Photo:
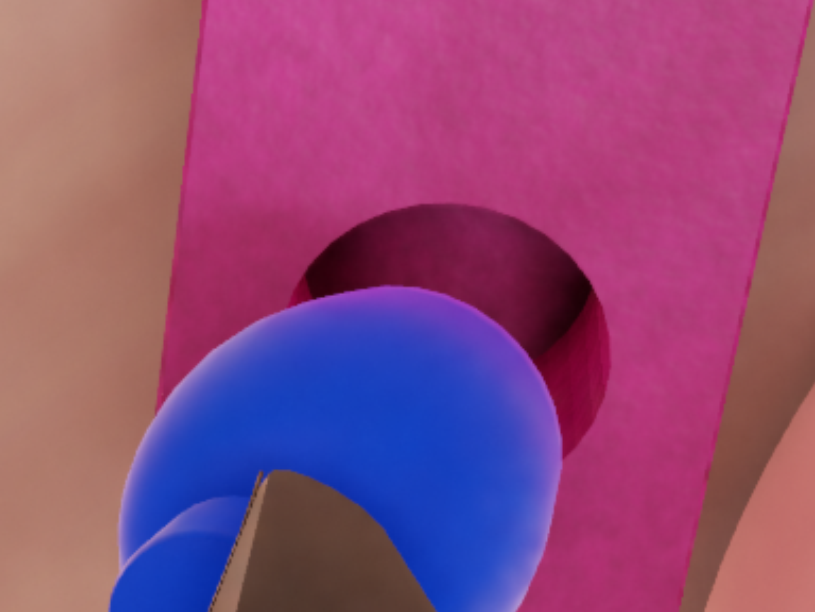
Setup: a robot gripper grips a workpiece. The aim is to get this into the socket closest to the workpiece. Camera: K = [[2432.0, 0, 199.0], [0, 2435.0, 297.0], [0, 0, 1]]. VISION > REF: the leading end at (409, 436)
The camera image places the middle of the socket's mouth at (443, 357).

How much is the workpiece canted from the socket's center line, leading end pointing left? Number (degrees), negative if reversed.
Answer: -15
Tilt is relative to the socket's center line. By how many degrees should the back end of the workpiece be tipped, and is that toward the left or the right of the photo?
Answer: 15°, toward the right.
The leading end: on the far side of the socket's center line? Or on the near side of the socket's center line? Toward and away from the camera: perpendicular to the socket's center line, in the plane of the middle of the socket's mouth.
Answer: near side
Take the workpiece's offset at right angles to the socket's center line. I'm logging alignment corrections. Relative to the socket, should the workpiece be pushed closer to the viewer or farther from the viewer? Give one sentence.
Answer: It should be pushed farther from the viewer.
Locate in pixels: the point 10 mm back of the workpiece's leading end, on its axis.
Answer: (368, 478)
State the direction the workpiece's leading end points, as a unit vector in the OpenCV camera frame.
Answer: [0.37, -0.24, 0.90]
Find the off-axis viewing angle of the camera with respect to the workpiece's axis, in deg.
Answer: 24°
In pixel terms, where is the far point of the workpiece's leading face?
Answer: (395, 583)
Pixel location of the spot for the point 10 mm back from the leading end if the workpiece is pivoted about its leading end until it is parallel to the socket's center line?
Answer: (405, 500)
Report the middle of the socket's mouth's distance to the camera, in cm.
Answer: 20.6 cm
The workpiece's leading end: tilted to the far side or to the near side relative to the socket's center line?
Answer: far side
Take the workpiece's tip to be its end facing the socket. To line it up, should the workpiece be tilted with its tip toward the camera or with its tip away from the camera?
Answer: Tilt it 8° with its tip toward the camera.
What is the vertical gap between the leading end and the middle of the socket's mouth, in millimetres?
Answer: 27.3 mm
